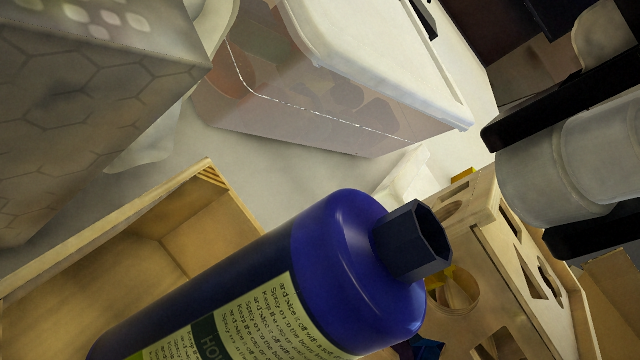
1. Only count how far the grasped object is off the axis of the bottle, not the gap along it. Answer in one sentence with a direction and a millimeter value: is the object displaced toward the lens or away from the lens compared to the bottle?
It is displaced 2 mm away from the lens.

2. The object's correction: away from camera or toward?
Toward the camera.

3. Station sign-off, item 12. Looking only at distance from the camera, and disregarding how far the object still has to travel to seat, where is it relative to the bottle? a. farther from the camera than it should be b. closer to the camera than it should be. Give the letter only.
a

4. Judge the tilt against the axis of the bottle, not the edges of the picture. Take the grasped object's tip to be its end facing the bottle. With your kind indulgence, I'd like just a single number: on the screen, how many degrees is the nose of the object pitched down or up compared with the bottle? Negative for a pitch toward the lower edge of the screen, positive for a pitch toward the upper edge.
+8°

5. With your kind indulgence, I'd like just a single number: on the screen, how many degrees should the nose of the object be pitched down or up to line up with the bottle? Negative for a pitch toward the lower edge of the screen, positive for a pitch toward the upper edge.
-8°

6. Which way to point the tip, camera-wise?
Toward the camera.

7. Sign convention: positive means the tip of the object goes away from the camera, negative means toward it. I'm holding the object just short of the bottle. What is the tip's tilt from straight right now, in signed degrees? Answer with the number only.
30

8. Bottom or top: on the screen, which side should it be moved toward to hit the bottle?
bottom
